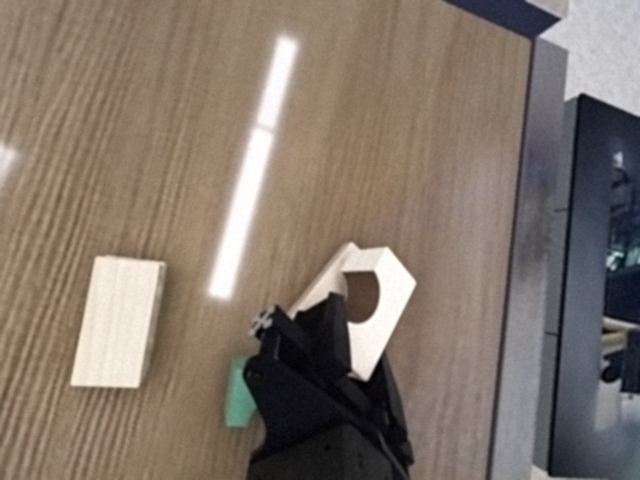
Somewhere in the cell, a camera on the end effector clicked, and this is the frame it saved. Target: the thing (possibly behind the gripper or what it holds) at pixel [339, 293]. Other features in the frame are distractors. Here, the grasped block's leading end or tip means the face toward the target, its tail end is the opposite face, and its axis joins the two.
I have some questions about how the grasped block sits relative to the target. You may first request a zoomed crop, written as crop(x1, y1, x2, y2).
crop(200, 160, 440, 400)
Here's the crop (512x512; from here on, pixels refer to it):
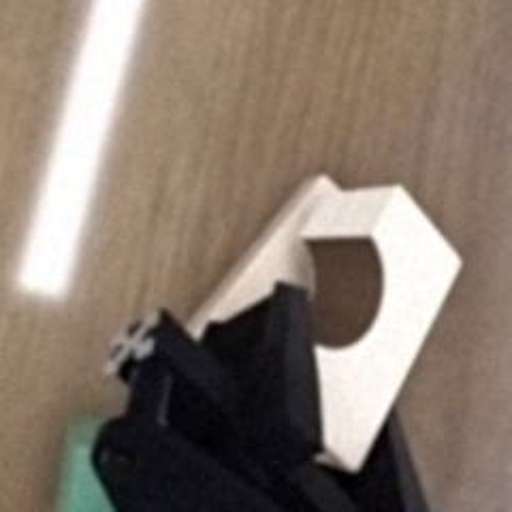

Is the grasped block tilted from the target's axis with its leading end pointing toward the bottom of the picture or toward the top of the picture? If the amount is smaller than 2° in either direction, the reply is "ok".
down

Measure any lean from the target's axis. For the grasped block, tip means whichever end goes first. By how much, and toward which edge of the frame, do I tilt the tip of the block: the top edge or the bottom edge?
6° toward the top edge
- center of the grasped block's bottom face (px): (301, 316)

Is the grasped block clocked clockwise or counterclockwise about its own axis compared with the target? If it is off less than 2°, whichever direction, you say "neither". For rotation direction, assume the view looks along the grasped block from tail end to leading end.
neither
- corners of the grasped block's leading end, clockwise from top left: (323, 194), (382, 261), (277, 448), (202, 382)
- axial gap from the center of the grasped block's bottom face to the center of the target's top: 12.9 mm
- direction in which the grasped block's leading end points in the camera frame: [-0.59, 0.09, 0.80]
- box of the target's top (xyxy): [192, 172, 393, 401]
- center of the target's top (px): (297, 284)
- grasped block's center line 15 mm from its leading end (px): (340, 319)

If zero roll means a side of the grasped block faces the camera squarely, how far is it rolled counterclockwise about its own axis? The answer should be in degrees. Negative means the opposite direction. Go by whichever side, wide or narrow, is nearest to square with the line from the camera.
-33

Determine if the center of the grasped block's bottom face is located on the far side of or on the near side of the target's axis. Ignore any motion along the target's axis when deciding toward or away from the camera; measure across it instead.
near side

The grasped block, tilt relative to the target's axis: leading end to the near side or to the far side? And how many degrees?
18° to the near side
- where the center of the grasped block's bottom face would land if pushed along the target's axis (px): (284, 311)
